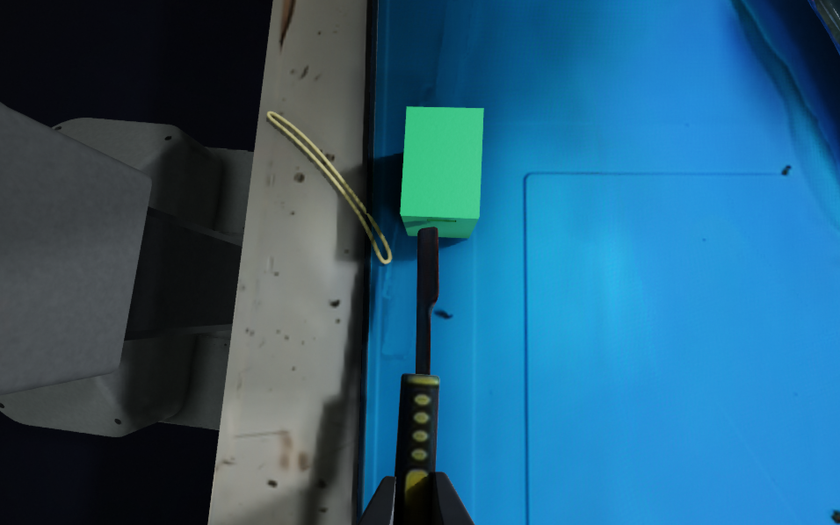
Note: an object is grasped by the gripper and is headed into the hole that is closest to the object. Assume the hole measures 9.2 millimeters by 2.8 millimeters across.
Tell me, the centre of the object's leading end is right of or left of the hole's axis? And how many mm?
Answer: left, 3.9 mm

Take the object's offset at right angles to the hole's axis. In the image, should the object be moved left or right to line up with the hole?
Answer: Right

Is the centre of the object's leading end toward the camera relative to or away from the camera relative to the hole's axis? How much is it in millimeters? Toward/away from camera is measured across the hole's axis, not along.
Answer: toward, 0.5 mm

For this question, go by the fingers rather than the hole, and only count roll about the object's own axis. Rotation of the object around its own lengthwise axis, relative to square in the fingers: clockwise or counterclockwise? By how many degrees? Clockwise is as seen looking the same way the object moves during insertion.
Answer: 0 degrees

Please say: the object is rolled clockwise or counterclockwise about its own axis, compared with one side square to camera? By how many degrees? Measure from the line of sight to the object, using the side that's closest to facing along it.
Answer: clockwise, 1 degree

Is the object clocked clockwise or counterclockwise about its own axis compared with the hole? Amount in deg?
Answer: clockwise, 3 degrees

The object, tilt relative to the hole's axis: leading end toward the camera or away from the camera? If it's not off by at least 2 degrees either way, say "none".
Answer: away

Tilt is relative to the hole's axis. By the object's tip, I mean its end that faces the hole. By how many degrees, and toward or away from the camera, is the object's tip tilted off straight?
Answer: 7 degrees, away from the camera.
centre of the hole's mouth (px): (441,220)
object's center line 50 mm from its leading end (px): (419,395)
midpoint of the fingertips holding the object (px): (413,493)
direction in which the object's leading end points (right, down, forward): [0.06, -0.97, 0.22]
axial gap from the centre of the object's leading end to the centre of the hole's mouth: 2.3 mm
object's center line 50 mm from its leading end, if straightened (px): (419,391)
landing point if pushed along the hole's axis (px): (429,219)
